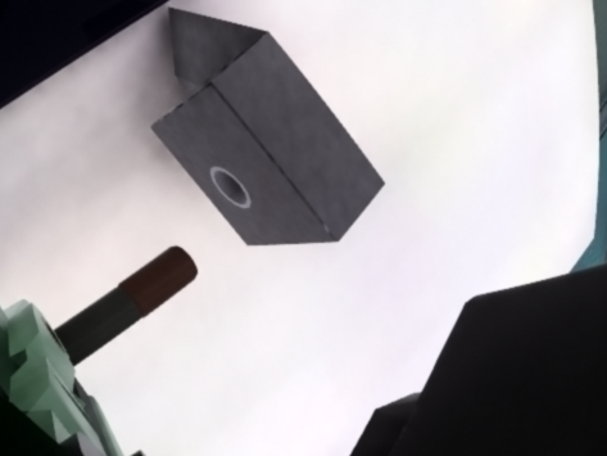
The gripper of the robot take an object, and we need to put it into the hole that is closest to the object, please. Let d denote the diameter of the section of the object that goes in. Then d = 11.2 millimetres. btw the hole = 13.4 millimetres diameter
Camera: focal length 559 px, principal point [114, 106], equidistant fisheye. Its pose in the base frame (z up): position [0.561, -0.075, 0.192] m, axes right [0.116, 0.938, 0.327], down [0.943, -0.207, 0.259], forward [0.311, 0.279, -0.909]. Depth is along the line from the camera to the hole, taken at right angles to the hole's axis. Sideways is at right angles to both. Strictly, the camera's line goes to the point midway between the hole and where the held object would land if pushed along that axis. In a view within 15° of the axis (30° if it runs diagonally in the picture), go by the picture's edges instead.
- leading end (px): [186, 260]
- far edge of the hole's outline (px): [224, 193]
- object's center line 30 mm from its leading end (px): [97, 324]
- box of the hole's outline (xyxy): [214, 170, 246, 204]
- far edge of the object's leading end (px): [180, 264]
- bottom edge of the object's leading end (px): [198, 276]
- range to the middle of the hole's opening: 16.9 cm
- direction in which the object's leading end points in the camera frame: [0.79, -0.45, 0.42]
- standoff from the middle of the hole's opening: 27.0 mm
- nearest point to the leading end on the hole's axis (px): [166, 248]
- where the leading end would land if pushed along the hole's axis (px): [251, 195]

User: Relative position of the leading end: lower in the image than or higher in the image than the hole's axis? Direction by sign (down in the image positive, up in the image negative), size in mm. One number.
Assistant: 6.2

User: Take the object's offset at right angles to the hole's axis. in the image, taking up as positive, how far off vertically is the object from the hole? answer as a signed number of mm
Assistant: -6.2 mm

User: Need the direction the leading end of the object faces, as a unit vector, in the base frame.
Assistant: [-0.20, 0.95, -0.24]

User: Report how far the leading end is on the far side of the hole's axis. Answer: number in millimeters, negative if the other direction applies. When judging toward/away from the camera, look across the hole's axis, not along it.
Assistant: -7.3

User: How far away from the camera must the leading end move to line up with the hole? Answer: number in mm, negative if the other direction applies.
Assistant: 7.3

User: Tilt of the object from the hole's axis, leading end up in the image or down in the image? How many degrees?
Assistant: down, 6°

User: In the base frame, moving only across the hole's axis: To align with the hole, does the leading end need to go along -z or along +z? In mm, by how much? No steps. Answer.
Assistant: -z, 9.4 mm

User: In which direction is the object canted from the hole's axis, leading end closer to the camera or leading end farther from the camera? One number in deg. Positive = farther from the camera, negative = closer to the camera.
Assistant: 8

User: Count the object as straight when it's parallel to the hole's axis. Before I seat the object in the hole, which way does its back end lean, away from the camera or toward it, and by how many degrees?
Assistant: Toward the camera, by 8 degrees.

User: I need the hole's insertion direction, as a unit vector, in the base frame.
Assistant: [-0.37, 0.90, -0.21]
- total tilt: 10°
